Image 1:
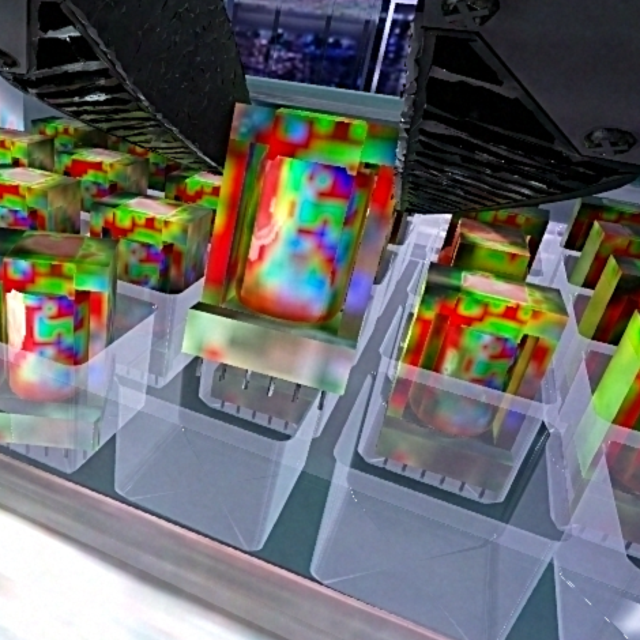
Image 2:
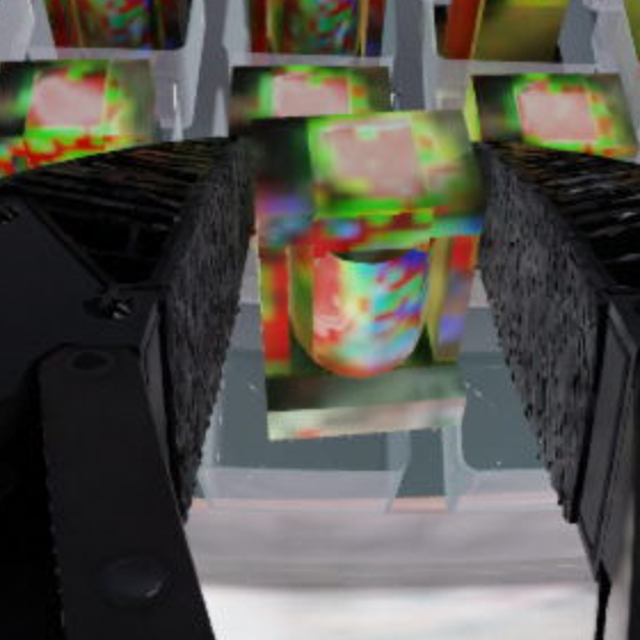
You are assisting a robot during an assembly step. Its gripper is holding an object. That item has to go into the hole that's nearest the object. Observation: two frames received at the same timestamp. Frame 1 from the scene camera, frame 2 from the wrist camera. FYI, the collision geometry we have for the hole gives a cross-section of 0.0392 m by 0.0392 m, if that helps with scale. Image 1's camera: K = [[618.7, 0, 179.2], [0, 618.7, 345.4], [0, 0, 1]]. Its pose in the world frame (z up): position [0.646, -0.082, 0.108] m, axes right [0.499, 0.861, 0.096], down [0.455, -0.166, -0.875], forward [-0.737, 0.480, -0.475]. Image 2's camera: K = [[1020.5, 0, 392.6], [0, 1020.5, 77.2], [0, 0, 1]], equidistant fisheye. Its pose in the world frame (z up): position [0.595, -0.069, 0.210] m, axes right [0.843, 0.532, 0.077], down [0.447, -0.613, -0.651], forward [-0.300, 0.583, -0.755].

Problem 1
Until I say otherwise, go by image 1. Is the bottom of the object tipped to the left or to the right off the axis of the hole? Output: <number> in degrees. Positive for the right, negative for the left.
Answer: -2

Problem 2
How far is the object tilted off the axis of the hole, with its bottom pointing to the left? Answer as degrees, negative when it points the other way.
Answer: 2
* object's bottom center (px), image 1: [271, 368]
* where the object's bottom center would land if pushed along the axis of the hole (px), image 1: [268, 383]

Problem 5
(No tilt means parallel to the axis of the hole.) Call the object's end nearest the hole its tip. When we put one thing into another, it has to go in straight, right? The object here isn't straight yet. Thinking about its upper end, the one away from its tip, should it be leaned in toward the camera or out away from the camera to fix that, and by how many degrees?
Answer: In toward the camera, 9 degrees.

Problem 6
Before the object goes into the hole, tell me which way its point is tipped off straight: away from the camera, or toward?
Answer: Toward
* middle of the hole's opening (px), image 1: [230, 368]
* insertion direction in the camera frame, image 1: [-0.10, 0.87, 0.47]
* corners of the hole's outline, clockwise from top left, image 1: [108, 380], [189, 314], [338, 358], [288, 445]

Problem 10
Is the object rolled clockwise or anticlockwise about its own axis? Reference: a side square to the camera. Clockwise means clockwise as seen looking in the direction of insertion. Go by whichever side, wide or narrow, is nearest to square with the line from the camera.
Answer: clockwise
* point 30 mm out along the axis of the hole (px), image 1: [250, 243]

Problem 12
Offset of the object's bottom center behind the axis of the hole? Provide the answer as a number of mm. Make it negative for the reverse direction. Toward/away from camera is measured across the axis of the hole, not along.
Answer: -3.3

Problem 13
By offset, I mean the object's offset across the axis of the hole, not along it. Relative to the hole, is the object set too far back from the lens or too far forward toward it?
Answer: Too far forward toward the lens, 3.3 mm.
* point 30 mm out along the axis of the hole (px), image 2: [300, 289]

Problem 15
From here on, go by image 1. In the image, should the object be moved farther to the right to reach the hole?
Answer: No

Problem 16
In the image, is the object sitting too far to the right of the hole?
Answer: Yes
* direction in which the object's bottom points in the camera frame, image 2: [-0.06, 0.76, 0.64]

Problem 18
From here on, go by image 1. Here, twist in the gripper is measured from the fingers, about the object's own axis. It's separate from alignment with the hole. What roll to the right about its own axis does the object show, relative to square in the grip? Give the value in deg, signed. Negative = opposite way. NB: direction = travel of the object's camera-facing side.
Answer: 6
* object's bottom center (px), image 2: [352, 363]
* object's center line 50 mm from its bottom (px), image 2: [364, 170]
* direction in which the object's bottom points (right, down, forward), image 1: [-0.16, 0.93, 0.34]
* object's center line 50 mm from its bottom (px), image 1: [325, 130]

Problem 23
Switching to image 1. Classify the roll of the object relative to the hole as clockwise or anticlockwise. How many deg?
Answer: anticlockwise, 6°

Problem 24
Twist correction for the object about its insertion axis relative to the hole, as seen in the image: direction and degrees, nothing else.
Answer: clockwise 6°
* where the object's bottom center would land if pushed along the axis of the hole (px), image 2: [351, 372]
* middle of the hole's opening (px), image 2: [300, 367]
